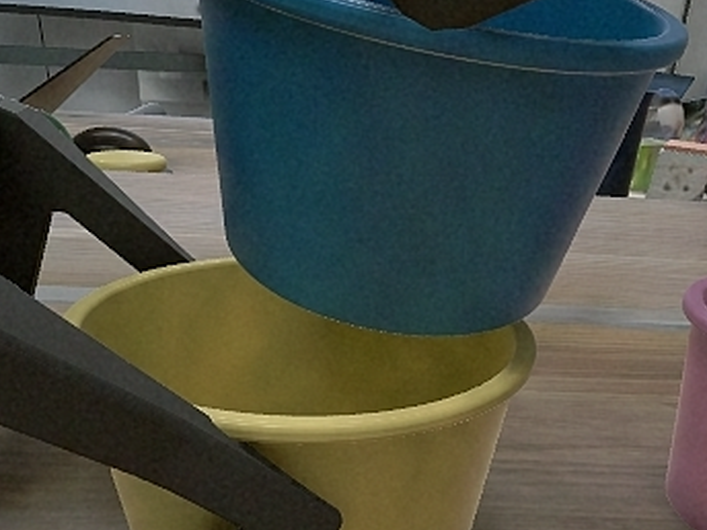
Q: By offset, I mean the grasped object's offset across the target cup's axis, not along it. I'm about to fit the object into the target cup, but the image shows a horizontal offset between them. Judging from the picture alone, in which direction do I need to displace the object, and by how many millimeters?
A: Left, 17 mm.

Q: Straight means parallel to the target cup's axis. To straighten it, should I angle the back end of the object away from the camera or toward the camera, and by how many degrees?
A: Away from the camera, 12 degrees

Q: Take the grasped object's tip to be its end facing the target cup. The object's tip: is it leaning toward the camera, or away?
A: away

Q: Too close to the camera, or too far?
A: Too far.

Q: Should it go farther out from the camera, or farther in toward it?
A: Farther in toward the camera, 14 mm.

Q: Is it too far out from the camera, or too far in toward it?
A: Too far out from the camera, 14 mm.

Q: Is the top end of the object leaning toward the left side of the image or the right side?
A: Right side
